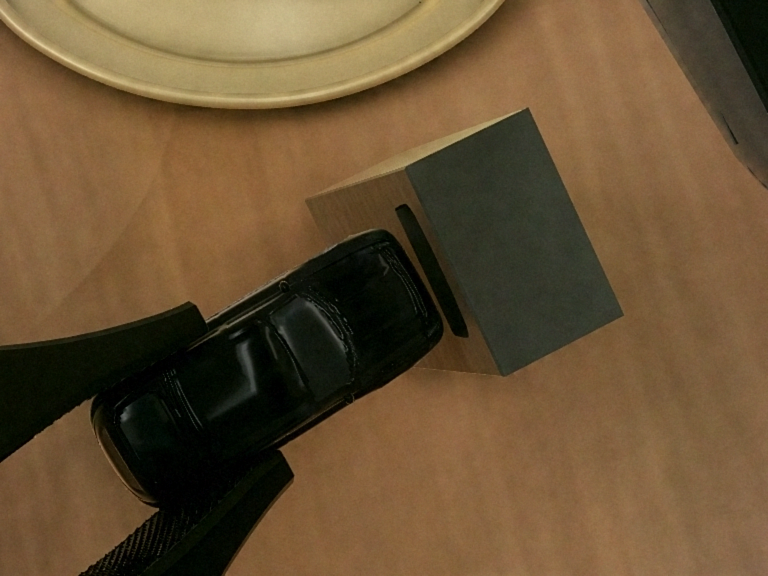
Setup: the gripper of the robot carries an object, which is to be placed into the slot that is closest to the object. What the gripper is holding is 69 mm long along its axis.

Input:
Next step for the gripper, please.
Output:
Swing the object's tail end 4° toward the top of the picture and 7° nearer to the camera, pivoting on its leading end. Then guide it straight in.
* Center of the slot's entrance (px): (432, 271)
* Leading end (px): (420, 276)
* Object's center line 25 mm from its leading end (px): (308, 343)
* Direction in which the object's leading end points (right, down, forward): [0.86, -0.51, 0.10]
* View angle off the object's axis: 83°
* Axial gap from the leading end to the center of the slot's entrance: 3 mm
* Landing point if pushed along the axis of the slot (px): (433, 270)
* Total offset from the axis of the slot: 0 mm
